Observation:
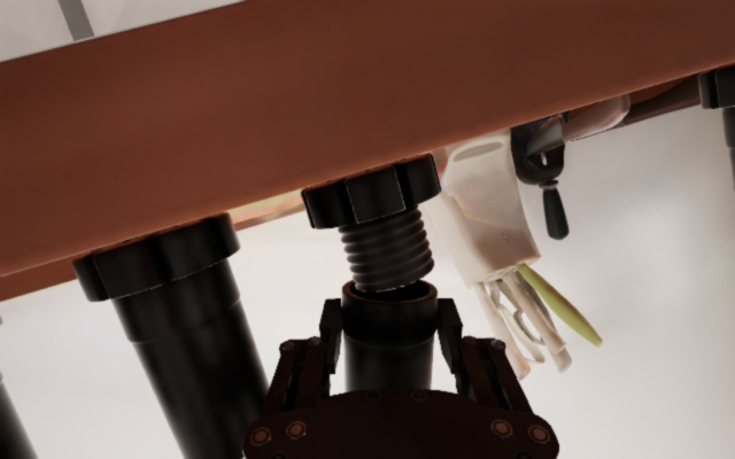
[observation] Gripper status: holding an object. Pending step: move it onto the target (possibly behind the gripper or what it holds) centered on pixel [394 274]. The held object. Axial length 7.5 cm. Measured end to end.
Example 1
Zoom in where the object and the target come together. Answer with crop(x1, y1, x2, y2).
crop(300, 220, 480, 400)
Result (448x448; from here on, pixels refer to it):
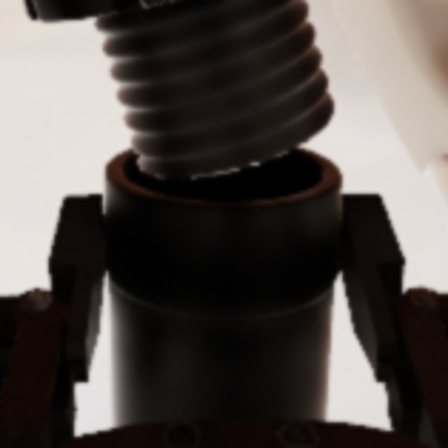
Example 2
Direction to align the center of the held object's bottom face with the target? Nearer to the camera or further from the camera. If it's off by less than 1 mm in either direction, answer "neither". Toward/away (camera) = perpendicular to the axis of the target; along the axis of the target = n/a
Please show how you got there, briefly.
Leading end at [222, 167], target at [235, 135]
Gap along the axis ≈ 7.6 mm
Pushed straight on, it lands at [211, 128]
Its miss has a component of 13.1 px further from the camera
Scale that way ≈ 1.66 px/mm
Offset = 13.1 / 1.66 = 7.9 mm
So: nearer
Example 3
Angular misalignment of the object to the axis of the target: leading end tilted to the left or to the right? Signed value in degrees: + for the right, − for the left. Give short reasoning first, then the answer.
Leading end at [222, 167]
30 mm back along its center line: [220, 321]
If it were straight, that would be at [265, 314]
The difference has a component of 45.0 px to the left
At about 5.33 px/mm, that's 45.0 / 5.33 = 8.4 mm
Its rear end leans asin(8.4 / 30) = 16° that way, so its leading end points to the right
So: 16
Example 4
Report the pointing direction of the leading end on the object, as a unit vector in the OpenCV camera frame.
[0.01, -0.99, -0.16]
